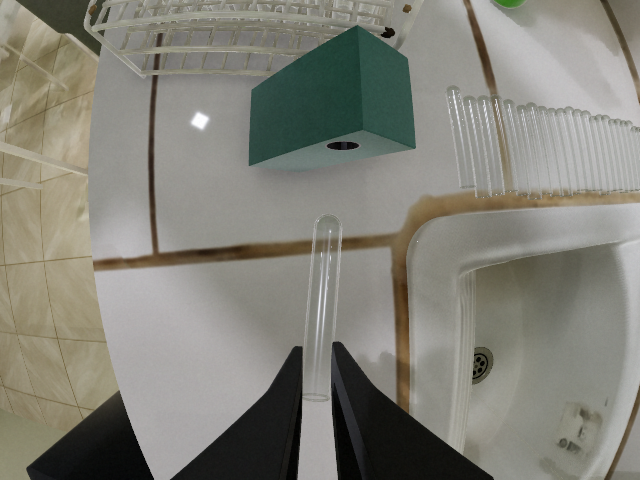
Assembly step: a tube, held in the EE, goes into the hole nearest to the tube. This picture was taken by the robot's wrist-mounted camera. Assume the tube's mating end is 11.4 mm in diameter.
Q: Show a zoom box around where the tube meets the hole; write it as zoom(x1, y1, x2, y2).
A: zoom(200, 100, 440, 340)
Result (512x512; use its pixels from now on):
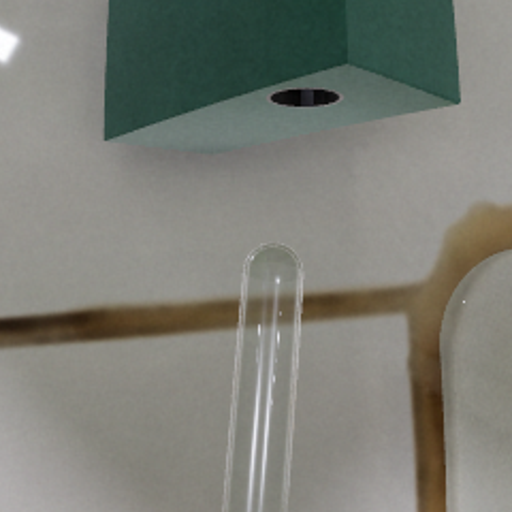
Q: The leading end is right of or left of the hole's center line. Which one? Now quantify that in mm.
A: Left, 6 mm
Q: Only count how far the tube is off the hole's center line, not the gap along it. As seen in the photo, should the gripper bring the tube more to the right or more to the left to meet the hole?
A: It should bring it more to the right.
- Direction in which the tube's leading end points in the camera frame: [0.08, -0.96, 0.28]
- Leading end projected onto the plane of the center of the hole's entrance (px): (273, 95)
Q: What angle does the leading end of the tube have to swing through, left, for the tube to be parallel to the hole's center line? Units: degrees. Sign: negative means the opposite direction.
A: 4
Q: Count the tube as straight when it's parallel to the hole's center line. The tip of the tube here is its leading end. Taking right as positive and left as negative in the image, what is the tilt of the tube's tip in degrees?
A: 4°
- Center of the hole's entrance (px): (304, 98)
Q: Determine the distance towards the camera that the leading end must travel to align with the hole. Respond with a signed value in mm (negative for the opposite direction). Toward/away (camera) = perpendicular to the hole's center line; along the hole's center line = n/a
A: -2
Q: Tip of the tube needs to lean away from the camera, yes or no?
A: No
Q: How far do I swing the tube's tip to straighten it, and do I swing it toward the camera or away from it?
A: 18°, toward the camera
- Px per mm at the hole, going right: 5.1
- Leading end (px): (275, 244)
